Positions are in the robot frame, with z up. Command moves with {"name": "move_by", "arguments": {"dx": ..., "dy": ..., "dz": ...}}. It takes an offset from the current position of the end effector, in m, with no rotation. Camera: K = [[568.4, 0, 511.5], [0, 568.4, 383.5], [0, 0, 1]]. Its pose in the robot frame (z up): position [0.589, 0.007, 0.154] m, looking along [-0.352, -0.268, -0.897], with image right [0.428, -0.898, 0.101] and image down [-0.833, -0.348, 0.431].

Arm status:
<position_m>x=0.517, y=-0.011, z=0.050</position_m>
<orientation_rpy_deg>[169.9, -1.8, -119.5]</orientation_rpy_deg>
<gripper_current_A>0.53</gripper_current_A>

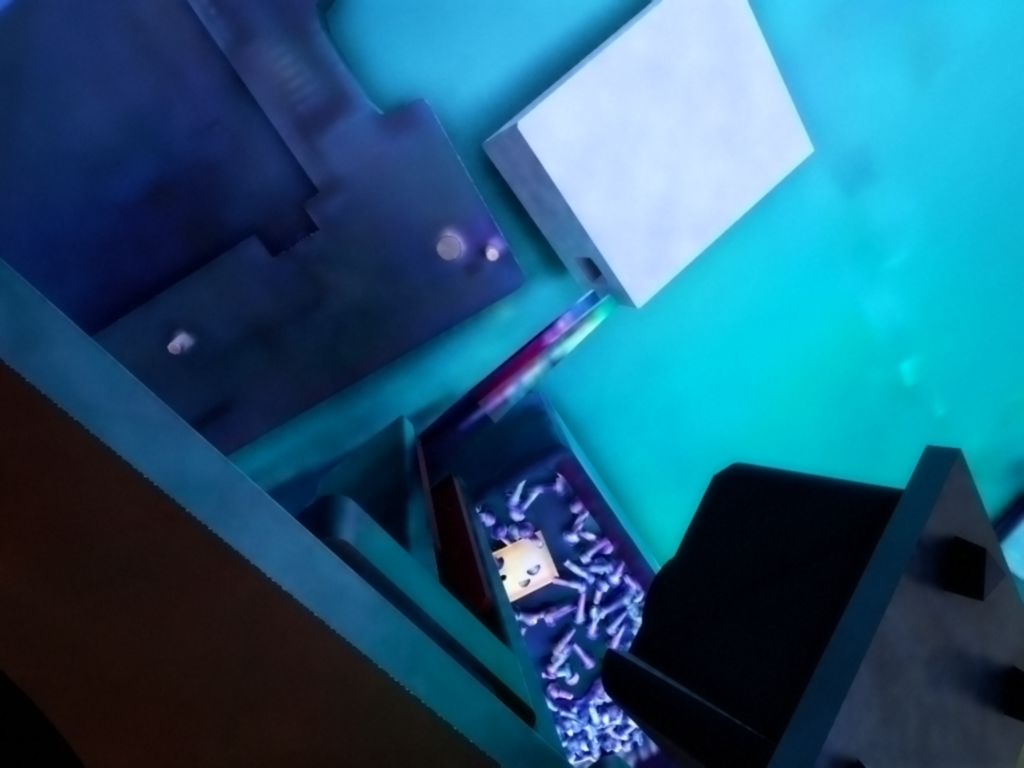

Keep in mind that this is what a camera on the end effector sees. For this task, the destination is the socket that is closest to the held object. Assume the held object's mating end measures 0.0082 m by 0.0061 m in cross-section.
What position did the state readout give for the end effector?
x=0.517, y=-0.011, z=0.050
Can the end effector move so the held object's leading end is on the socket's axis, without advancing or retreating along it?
{"name": "move_by", "arguments": {"dx": 0.003, "dy": 0.006, "dz": -0.001}}
